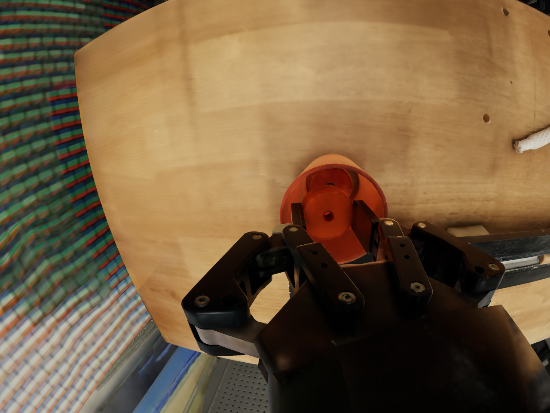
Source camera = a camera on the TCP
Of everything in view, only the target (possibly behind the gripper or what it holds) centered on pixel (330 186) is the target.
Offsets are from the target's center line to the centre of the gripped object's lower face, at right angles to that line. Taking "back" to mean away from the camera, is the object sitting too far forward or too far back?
too far back
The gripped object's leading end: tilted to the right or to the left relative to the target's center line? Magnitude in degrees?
12° left
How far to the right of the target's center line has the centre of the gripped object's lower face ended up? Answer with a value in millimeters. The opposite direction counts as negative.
-3.1
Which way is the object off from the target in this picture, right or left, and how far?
Left, 3.1 mm
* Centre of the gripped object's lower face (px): (325, 210)
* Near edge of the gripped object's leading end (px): (326, 184)
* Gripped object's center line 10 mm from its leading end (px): (328, 215)
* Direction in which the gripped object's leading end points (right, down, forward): [0.00, -0.38, 0.93]
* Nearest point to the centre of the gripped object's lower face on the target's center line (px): (330, 204)
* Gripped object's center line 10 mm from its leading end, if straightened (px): (325, 216)
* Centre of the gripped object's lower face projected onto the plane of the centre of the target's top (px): (326, 191)
